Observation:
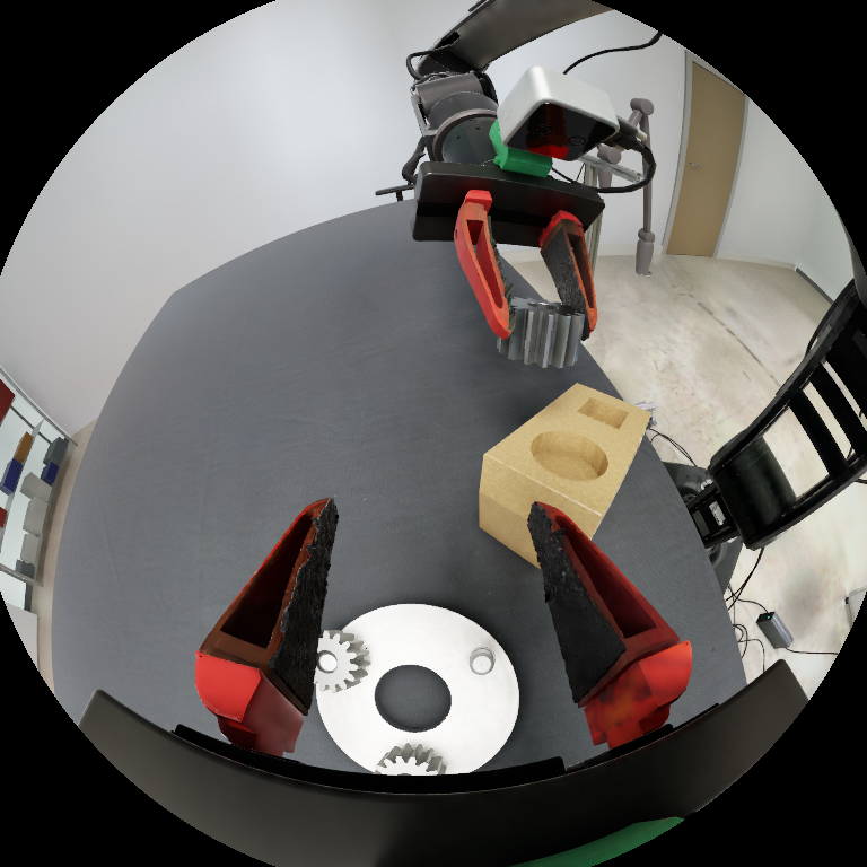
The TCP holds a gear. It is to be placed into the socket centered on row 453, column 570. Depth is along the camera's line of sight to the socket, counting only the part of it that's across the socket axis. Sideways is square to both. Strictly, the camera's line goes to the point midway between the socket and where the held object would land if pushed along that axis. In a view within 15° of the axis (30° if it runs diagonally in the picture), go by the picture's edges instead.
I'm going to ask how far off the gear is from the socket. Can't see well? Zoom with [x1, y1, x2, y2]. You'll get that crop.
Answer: [400, 250, 670, 520]
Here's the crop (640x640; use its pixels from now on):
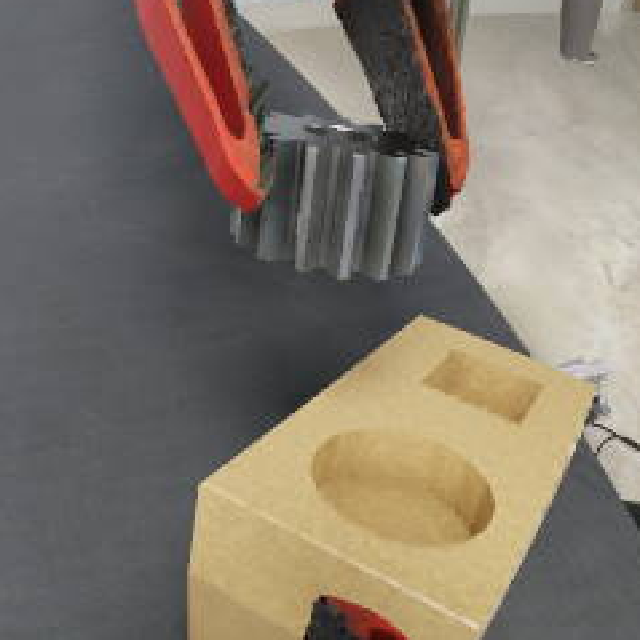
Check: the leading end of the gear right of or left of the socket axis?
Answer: Left
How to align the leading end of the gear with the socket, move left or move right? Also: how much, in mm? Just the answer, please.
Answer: Right, 28.0 mm
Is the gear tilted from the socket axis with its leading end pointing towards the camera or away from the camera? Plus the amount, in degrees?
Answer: Away, 1°
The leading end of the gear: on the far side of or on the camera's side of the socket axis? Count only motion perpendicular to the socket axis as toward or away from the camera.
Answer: Far side
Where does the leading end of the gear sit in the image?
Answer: [326, 243]
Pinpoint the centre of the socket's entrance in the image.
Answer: [404, 481]
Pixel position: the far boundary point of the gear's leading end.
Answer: [337, 217]
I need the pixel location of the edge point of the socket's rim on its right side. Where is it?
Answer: [495, 504]
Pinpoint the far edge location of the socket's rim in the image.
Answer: [410, 432]
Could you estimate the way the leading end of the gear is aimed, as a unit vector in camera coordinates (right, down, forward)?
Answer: [0.01, 0.82, 0.57]
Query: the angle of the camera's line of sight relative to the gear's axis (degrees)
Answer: 72°
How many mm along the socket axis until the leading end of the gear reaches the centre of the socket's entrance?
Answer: 44.6 mm
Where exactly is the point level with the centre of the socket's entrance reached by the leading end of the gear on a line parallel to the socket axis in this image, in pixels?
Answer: [298, 416]
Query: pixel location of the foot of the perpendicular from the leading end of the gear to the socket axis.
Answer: [452, 297]
